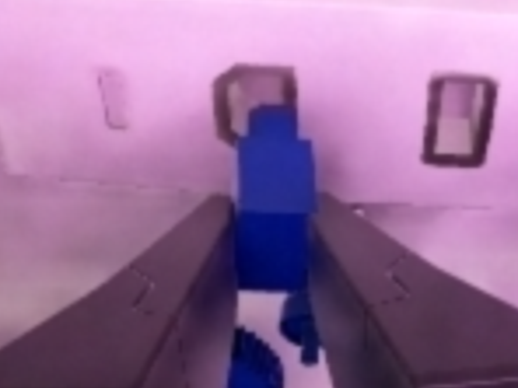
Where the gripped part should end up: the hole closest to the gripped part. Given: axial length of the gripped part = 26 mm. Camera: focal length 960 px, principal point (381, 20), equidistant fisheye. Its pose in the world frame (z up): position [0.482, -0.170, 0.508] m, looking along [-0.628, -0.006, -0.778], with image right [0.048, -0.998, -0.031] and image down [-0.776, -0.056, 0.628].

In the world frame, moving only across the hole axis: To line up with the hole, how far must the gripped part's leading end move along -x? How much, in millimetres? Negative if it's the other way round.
0.3
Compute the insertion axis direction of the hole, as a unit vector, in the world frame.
[0.00, 0.00, -1.00]
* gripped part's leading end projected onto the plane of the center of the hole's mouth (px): (271, 112)
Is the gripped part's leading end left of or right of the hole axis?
right
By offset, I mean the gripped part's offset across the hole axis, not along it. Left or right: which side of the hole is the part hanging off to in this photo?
right
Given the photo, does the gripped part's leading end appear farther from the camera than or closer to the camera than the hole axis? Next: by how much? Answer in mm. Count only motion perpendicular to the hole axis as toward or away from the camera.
0.7 mm closer
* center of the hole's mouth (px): (255, 112)
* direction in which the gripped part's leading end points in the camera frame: [-0.12, -0.62, 0.78]
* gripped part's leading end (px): (266, 137)
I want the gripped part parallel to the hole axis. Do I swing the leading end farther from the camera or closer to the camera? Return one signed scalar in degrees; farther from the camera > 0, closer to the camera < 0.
-1.9
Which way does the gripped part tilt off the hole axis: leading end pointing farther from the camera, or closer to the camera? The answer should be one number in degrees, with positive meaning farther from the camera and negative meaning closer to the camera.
1.9
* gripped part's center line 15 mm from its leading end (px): (269, 201)
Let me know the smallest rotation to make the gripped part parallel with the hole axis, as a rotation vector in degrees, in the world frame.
[-8, -1, 0]
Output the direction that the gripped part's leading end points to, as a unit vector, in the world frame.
[-0.01, 0.15, -0.99]
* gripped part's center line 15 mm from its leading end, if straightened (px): (256, 201)
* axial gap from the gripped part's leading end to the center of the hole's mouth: 6.4 mm
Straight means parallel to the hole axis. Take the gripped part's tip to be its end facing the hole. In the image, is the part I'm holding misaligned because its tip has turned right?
No
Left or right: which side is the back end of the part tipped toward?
Right
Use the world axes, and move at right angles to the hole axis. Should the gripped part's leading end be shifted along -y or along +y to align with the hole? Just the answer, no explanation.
+y
